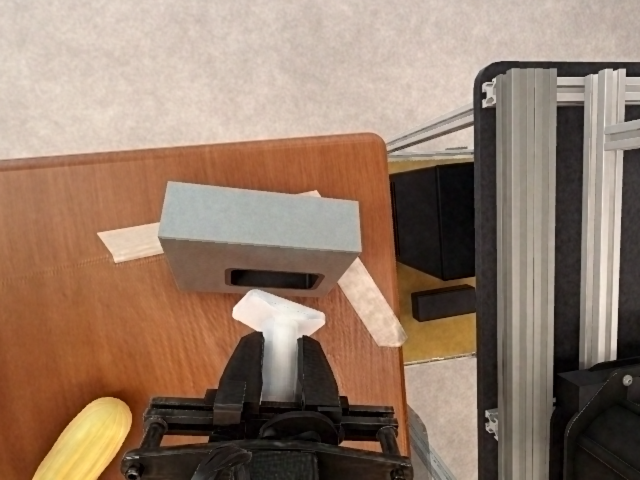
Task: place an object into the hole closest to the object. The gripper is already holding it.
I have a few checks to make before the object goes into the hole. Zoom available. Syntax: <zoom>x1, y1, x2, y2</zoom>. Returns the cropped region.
<zoom>180, 200, 410, 430</zoom>
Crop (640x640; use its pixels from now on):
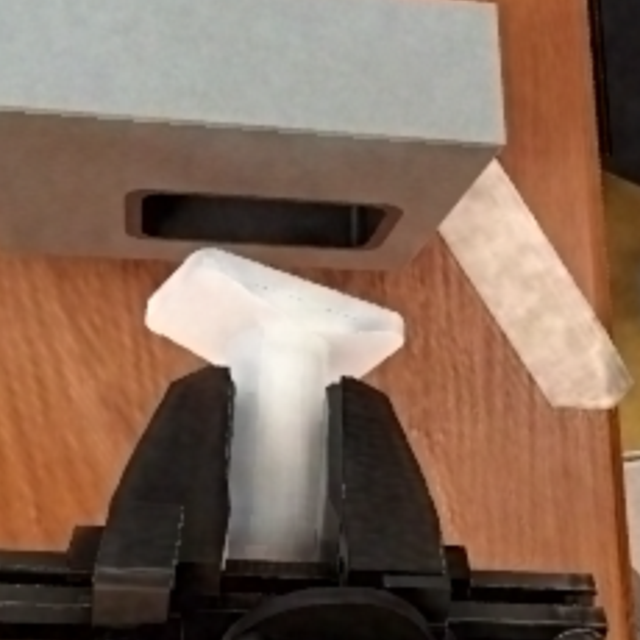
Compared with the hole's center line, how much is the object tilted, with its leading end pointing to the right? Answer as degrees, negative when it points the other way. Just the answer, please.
1.1
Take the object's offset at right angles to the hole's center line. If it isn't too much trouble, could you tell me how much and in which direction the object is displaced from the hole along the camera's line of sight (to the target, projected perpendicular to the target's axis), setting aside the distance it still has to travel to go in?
7.0 mm toward the camera
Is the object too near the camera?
Yes
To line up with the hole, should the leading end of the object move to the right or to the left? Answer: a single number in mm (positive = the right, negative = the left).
-4.2
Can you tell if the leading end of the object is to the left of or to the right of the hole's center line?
Right
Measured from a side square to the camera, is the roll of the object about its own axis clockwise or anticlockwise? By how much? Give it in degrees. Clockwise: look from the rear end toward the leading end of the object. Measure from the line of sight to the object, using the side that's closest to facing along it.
29.1 degrees clockwise
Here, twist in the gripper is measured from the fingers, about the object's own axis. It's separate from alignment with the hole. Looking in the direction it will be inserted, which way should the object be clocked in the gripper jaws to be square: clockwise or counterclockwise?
Counterclockwise
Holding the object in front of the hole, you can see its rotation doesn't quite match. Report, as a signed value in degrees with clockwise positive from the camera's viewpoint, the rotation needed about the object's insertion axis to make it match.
-22.9 degrees
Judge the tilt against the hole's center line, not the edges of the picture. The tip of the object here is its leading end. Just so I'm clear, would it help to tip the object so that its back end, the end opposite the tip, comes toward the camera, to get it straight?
No
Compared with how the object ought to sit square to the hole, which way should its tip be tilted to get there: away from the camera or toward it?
Toward it
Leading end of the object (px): x=278, y=310
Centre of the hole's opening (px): x=261, y=222
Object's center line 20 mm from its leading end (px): x=274, y=401
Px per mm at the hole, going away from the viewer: 1.5
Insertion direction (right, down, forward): [-0.01, -0.90, 0.43]
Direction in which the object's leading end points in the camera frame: [-0.03, -0.73, 0.68]
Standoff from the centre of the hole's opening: 21.1 mm
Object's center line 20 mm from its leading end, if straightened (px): x=275, y=412
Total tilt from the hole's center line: 17.9 degrees
